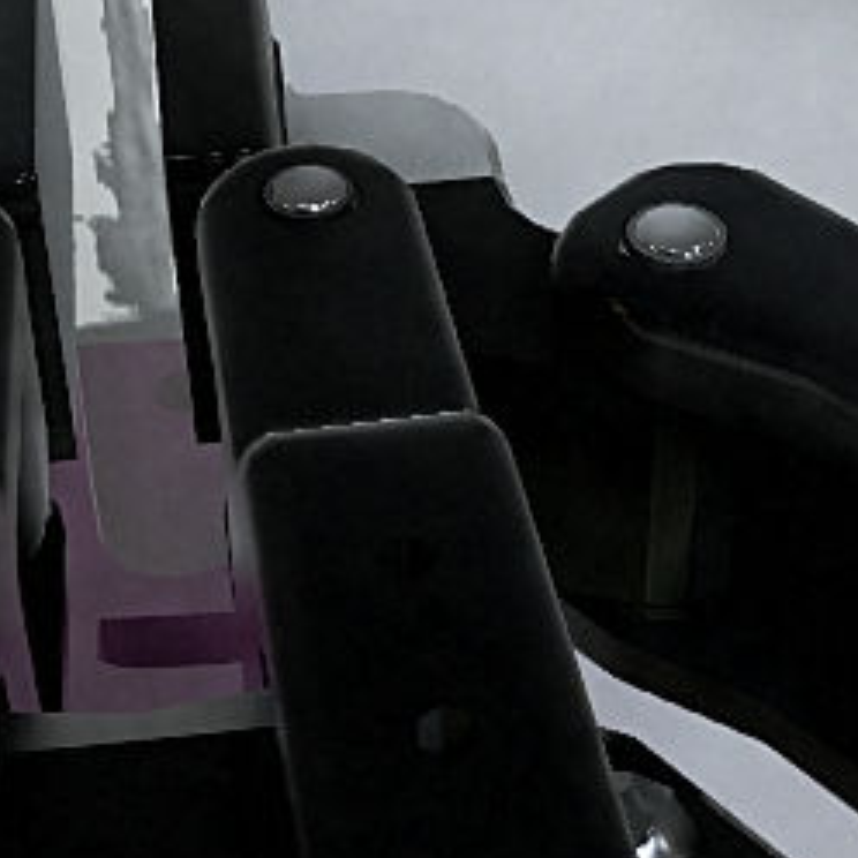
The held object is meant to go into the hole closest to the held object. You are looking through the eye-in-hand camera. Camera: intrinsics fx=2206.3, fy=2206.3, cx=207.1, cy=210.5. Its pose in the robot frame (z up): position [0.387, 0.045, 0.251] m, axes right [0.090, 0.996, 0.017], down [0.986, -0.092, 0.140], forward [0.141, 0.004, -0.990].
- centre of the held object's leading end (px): [175, 568]
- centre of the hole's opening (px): [184, 640]
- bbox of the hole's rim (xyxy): [97, 610, 272, 668]
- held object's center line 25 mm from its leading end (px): [151, 356]
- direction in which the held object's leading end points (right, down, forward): [0.07, 0.78, 0.62]
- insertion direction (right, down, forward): [0.07, 0.79, 0.61]
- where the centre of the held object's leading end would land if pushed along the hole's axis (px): [181, 621]
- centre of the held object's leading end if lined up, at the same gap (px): [178, 586]
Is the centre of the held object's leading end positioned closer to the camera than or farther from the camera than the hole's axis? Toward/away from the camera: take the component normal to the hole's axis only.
farther
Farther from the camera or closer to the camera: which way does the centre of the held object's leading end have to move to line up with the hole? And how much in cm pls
0.22 cm closer
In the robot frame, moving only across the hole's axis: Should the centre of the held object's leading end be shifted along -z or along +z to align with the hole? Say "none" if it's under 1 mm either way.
+z
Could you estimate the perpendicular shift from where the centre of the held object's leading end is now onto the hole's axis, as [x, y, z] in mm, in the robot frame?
[1.1, 0.2, 1.9]
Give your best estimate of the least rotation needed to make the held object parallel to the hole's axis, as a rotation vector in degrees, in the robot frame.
[0, -1, 0]
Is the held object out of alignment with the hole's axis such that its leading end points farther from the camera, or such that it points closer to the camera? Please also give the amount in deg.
1.1° farther
